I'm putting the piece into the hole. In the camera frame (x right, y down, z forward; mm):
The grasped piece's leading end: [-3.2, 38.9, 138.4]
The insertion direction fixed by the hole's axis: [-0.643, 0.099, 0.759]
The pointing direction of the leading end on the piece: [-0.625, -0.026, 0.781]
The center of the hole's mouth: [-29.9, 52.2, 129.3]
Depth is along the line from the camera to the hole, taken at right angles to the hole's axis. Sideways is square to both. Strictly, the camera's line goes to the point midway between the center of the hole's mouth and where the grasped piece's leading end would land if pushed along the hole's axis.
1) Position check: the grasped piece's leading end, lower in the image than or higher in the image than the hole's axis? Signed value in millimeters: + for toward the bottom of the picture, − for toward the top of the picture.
-22.1

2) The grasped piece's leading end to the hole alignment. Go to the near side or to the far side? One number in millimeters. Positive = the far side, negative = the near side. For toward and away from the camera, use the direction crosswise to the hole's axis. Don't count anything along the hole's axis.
-18.7

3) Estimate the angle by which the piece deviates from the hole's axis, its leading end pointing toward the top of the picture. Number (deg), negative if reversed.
7
